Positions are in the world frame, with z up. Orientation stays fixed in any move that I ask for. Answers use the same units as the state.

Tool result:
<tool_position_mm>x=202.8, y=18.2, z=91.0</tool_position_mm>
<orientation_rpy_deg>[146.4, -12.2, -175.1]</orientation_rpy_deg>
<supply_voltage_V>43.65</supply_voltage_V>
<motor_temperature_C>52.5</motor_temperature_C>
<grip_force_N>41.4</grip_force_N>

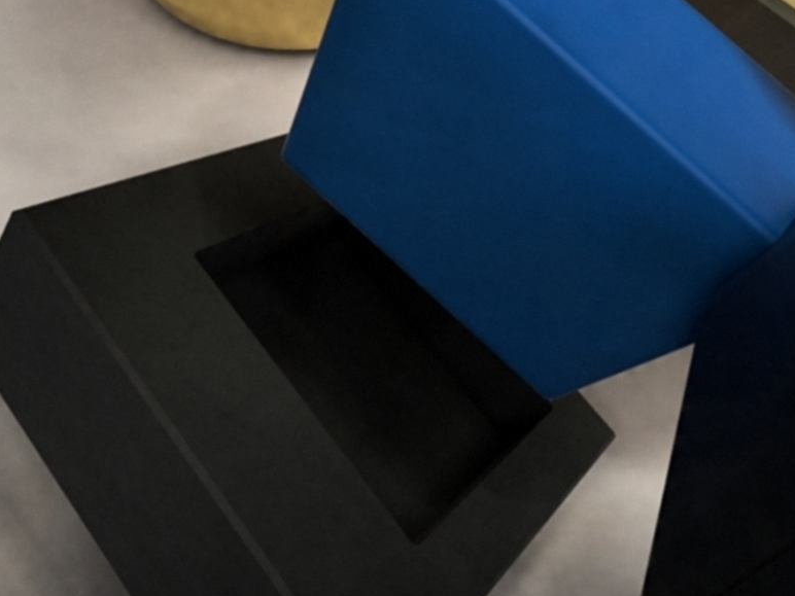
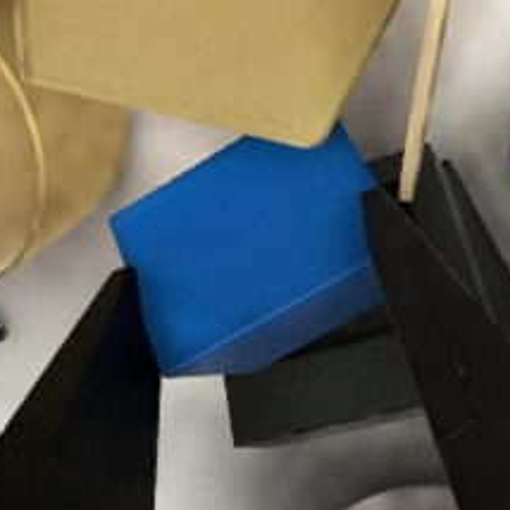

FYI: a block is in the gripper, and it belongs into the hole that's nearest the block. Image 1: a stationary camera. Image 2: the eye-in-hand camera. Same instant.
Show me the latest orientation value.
[146.4, -12.2, -175.1]
